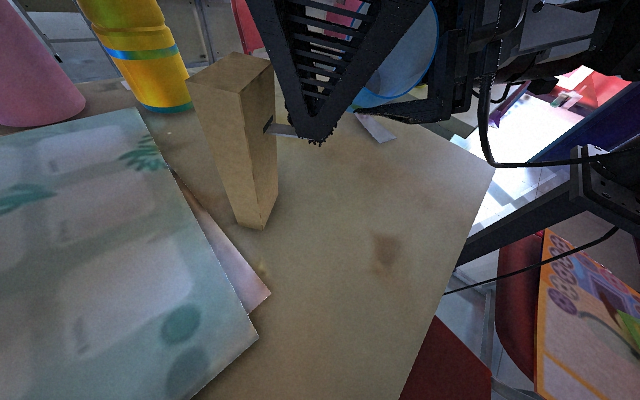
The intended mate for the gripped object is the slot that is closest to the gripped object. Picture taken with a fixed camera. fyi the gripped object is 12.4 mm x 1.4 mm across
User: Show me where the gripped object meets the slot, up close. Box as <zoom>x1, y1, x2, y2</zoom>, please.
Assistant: <zoom>230, 80, 330, 180</zoom>
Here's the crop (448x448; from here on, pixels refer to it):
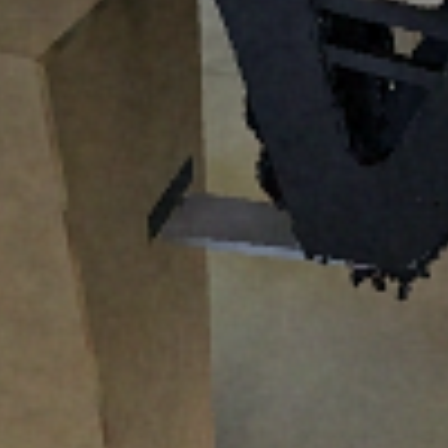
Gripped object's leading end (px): x=174, y=216
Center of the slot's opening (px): x=171, y=197
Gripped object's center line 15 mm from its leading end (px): x=282, y=230
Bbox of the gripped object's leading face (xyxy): [157, 191, 190, 243]
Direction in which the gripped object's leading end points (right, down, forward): [-0.99, -0.15, 0.07]
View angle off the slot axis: 72 deg
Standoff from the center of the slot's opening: 2 mm
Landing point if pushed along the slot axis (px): x=157, y=212
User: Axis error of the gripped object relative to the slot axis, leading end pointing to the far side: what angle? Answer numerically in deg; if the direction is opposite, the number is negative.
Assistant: 3
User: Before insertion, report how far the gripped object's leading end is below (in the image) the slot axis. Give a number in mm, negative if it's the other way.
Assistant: 2
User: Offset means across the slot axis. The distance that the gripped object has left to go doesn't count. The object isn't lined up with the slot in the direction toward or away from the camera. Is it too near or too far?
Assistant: Too near
